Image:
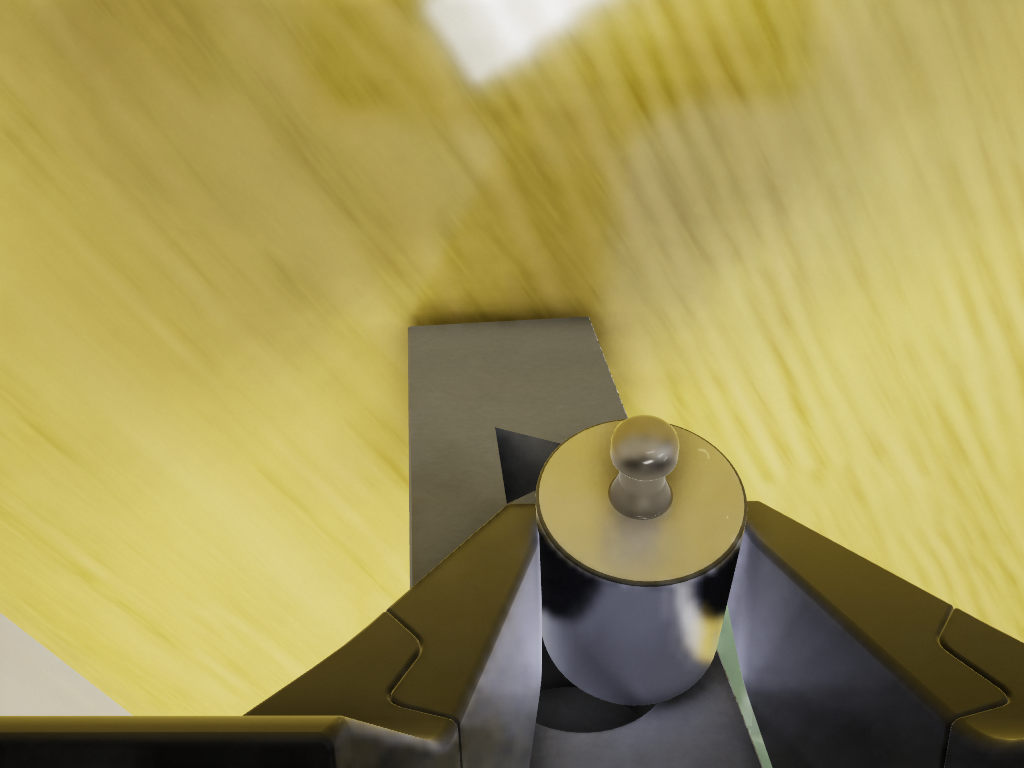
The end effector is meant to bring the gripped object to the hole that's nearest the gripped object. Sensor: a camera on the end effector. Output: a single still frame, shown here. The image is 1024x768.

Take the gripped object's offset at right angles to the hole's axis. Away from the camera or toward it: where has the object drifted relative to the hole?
Away from it
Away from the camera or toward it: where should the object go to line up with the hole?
Toward it
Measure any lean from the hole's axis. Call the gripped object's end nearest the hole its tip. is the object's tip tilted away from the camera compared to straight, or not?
yes
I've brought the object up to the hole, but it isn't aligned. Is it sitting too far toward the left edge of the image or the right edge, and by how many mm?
The right edge, 6.4 mm
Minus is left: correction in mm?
-6.4 mm
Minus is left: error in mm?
6.4 mm
